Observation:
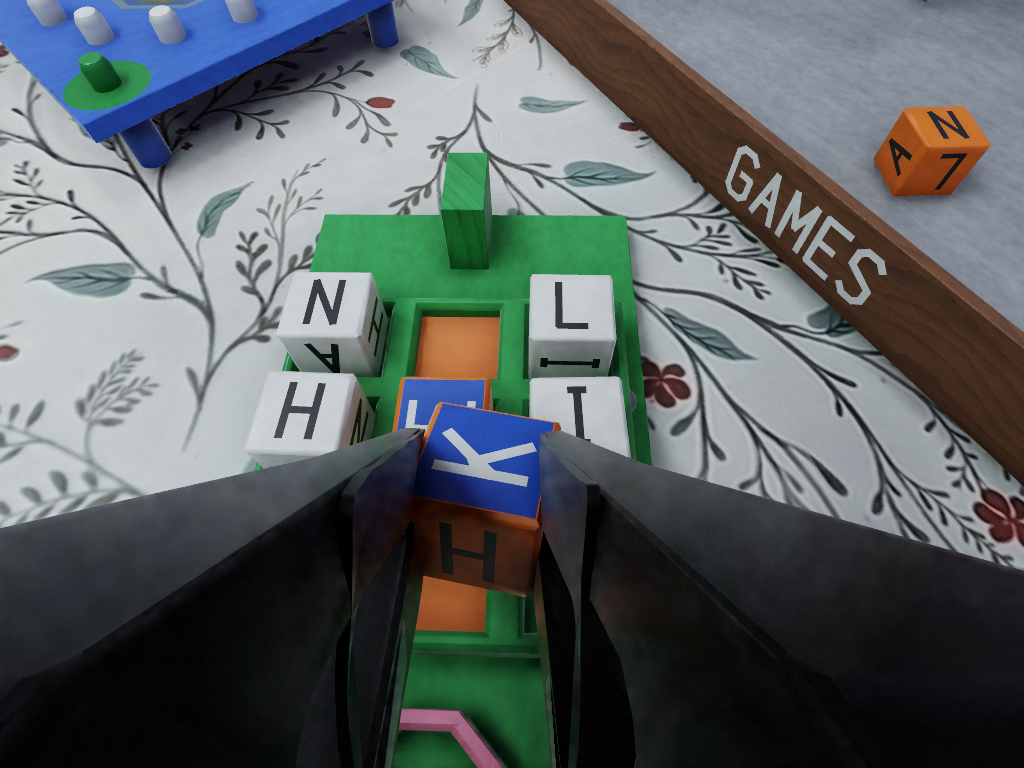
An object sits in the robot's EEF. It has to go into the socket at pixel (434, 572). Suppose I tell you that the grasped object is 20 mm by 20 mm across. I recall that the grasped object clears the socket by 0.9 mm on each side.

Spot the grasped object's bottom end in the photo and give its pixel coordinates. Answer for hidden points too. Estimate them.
[482, 533]

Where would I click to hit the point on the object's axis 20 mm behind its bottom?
[485, 455]

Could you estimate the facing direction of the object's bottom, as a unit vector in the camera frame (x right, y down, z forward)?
[-0.05, 0.73, 0.68]

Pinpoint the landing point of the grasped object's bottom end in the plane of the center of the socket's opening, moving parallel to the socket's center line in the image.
[491, 568]

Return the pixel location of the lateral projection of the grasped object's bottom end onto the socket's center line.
[413, 538]

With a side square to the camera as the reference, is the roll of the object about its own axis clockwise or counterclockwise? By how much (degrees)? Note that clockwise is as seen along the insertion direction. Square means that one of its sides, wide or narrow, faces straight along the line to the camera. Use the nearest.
Clockwise, 12°

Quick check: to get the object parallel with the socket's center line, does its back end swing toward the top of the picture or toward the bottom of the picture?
Down

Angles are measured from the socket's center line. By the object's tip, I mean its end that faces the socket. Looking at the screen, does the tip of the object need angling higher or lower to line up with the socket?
Higher

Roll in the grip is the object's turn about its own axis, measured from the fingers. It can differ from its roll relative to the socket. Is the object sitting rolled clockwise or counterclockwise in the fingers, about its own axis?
Clockwise

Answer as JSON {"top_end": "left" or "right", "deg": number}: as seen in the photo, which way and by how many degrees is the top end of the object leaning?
{"top_end": "right", "deg": 4}

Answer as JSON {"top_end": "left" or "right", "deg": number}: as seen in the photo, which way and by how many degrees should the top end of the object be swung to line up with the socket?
{"top_end": "left", "deg": 4}

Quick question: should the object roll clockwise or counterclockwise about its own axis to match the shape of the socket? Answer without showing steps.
Counterclockwise

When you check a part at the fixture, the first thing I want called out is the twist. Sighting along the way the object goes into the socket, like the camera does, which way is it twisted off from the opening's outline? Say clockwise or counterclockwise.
clockwise

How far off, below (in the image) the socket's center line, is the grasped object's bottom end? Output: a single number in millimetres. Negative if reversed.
-1

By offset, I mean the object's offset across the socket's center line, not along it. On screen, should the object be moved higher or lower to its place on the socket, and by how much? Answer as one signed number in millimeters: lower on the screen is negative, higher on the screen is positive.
-1 mm
